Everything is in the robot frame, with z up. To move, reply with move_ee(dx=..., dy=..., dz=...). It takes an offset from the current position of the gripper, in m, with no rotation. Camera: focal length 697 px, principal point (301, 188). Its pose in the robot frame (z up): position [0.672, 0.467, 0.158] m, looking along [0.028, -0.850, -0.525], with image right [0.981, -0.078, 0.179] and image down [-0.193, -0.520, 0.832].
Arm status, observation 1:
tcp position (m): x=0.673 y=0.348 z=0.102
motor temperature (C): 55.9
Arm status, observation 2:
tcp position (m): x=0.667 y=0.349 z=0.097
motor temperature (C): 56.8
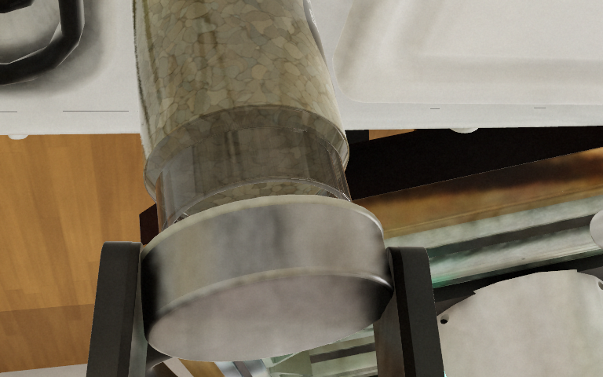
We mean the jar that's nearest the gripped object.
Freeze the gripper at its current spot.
move_ee(dx=0.000, dy=0.000, dz=0.000)
